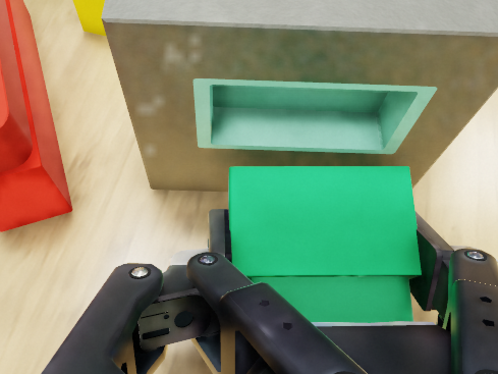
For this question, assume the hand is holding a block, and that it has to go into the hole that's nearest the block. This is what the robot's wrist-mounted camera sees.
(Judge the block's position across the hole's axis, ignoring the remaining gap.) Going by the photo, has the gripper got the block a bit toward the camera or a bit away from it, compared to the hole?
A bit away from the camera, 26.0 mm.
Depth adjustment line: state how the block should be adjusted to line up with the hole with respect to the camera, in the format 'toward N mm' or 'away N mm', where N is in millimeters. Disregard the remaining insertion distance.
toward 26.0 mm
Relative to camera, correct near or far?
Near
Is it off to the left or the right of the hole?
right
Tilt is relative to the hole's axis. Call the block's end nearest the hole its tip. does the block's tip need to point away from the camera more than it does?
yes
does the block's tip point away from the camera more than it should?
no
